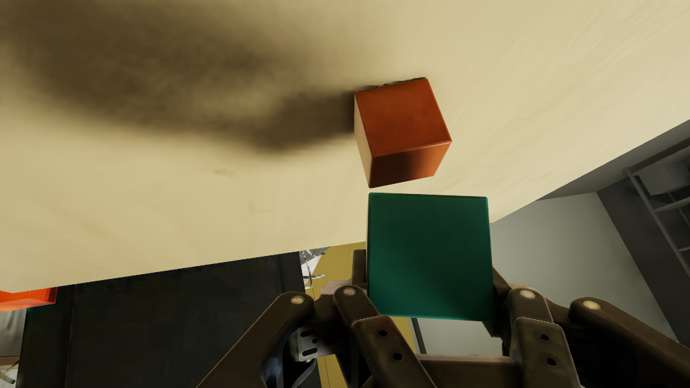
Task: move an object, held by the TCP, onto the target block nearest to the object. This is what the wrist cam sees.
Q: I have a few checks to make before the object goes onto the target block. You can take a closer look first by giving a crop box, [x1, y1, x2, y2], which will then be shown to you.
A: [280, 118, 550, 388]
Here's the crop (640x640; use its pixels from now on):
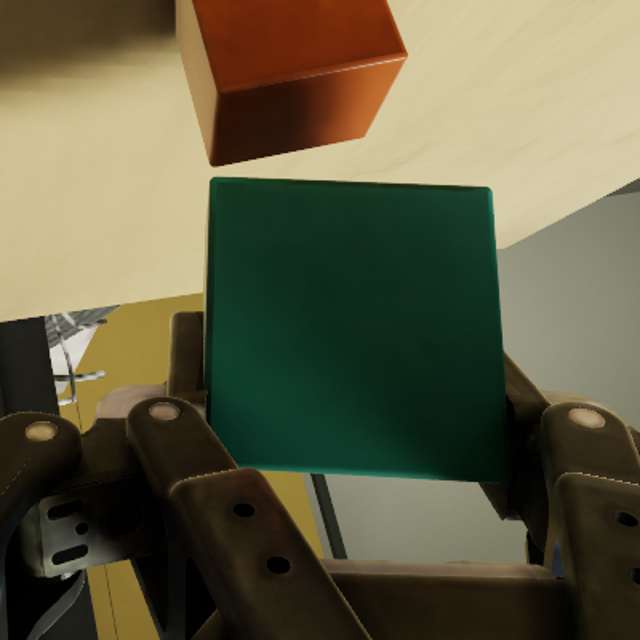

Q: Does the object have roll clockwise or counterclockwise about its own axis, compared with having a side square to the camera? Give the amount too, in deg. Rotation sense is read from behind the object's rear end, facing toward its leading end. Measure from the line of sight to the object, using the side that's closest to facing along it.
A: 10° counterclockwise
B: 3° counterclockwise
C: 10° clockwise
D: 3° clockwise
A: C

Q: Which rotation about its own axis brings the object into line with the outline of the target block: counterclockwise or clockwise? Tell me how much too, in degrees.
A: 2° clockwise

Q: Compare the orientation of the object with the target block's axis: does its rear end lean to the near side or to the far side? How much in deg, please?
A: 4° to the far side

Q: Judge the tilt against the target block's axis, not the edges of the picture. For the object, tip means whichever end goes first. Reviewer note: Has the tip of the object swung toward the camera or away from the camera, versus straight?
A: The tip has swung 4° toward the camera.

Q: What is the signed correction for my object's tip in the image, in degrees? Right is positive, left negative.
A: -16°

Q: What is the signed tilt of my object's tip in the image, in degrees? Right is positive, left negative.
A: 16°

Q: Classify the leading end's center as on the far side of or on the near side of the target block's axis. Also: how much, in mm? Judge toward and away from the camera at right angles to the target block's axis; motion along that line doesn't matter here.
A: 0.0 mm

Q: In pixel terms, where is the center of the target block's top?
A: (300, 118)

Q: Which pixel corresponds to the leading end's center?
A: (328, 207)

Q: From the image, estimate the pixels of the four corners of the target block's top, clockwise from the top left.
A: (218, 93), (414, 55), (367, 139), (208, 170)

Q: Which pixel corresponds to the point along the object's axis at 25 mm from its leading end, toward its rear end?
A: (328, 328)

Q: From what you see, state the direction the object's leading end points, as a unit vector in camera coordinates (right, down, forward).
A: [0.05, -0.97, 0.24]

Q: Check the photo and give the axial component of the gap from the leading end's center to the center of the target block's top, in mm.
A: 21.1

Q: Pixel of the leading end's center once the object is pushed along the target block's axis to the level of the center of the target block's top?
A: (300, 119)

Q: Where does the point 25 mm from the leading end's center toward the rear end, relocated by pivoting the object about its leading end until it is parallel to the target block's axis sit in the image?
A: (364, 323)

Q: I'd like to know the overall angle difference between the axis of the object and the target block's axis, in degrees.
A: 17
